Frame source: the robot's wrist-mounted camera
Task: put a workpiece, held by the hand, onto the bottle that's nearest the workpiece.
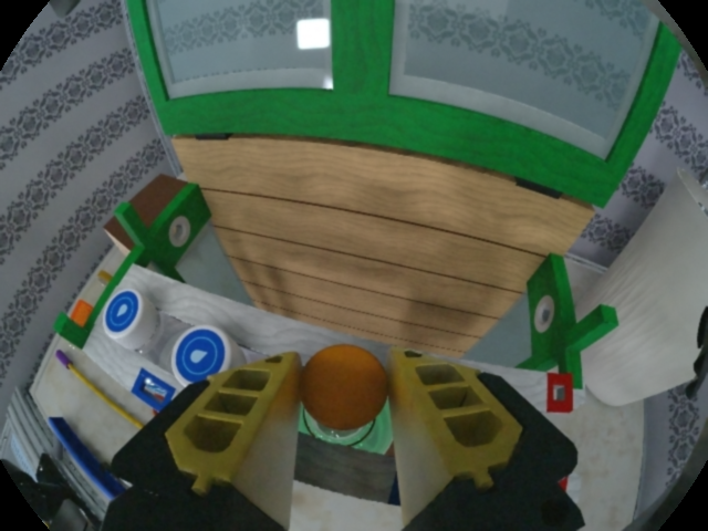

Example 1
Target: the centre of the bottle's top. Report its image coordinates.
x=337, y=409
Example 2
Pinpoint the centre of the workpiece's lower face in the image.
x=344, y=390
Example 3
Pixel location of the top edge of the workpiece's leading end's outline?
x=344, y=351
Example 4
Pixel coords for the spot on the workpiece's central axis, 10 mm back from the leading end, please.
x=343, y=386
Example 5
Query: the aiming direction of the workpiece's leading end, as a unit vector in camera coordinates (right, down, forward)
[-0.02, 0.55, 0.84]
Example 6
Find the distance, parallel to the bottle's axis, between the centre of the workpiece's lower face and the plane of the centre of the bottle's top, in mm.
Hard to tell from nearly end-on: about 1 to 12 mm. A side view would help.
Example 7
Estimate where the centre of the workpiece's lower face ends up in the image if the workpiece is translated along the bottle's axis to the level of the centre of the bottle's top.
x=344, y=392
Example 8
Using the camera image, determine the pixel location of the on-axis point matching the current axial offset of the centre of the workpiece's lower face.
x=337, y=408
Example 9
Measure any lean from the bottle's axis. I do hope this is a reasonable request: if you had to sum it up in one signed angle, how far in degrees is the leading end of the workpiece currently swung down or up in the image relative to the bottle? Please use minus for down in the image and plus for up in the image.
+4°
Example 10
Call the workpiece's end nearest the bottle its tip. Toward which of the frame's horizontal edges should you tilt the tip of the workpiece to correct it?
Toward the bottom edge
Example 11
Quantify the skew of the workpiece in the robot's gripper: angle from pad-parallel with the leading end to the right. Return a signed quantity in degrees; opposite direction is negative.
-1
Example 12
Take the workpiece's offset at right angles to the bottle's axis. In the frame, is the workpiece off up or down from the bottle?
up
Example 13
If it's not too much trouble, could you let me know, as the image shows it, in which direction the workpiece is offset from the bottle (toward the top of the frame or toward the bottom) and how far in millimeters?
Toward the top of the frame, 6.7 mm
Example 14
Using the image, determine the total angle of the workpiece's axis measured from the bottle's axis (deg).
4
